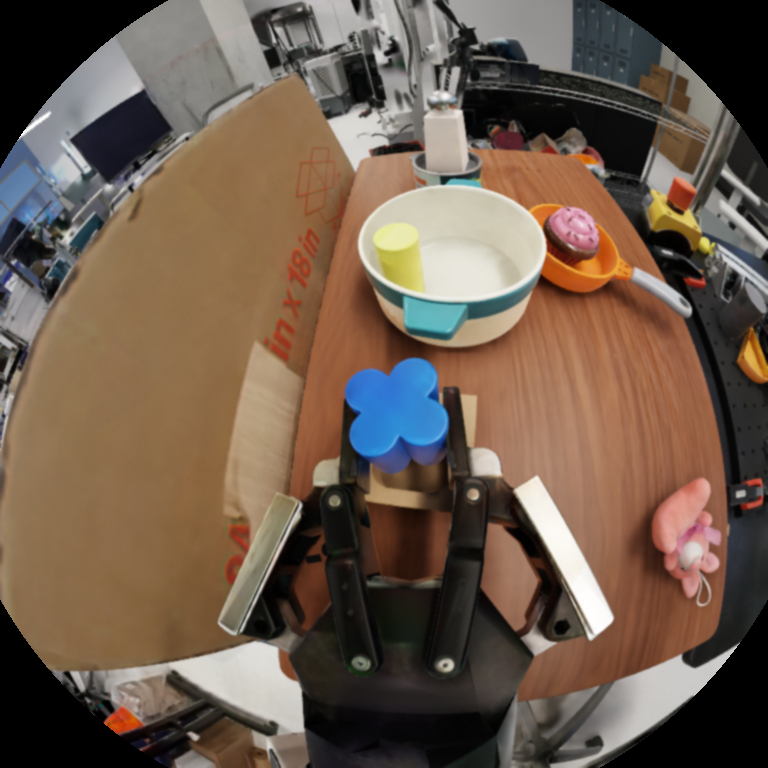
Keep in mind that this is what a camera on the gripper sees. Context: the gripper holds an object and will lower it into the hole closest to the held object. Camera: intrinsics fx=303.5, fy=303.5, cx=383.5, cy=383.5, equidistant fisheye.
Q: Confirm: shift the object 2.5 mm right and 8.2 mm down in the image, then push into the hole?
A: Not yet. Roll the object 19 deg clockwise, as seen from its back end. Then make that move, and slide it straight in.

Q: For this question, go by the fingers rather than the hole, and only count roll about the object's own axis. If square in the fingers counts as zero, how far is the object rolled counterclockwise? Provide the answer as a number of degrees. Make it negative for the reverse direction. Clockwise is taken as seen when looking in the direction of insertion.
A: 8

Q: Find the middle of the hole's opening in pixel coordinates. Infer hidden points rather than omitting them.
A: [413, 452]

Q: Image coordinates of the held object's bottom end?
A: [407, 434]

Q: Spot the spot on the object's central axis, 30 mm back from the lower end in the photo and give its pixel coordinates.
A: [397, 413]

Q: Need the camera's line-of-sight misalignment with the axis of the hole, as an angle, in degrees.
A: 12 deg

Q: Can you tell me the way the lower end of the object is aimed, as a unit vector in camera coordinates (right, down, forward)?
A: [0.19, 0.42, 0.89]

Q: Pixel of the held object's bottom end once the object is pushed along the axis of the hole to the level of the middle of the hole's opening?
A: [408, 436]

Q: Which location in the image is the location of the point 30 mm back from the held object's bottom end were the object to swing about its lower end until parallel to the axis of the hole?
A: [398, 415]
